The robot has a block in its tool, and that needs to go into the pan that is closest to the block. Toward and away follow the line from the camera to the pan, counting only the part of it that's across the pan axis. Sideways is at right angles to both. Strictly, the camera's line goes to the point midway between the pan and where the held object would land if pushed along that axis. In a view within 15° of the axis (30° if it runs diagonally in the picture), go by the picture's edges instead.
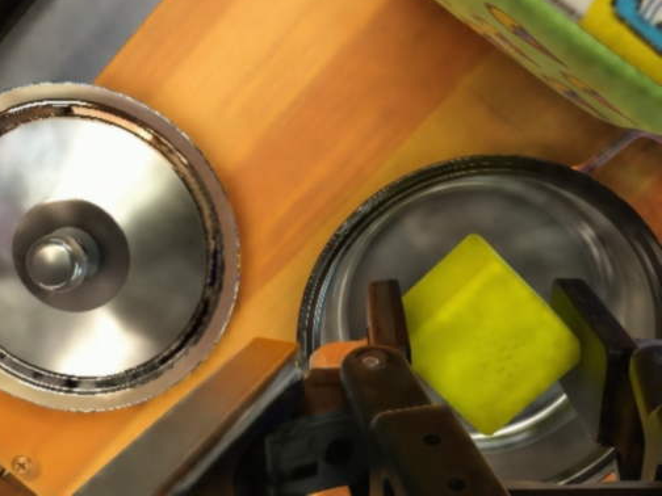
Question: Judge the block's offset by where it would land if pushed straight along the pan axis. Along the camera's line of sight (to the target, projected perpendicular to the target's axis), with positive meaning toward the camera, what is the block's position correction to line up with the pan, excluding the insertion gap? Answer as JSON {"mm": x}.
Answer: {"mm": -13.8}
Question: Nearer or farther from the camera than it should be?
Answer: nearer
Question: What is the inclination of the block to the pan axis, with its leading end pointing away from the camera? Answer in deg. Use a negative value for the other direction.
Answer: -1
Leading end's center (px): (469, 309)
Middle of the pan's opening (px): (487, 346)
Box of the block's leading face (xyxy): [387, 229, 552, 384]
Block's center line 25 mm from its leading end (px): (489, 346)
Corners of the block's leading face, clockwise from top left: (387, 309), (472, 229), (552, 309), (466, 384)
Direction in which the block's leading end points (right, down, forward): [0.03, -0.23, 0.97]
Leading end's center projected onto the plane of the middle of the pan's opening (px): (465, 301)
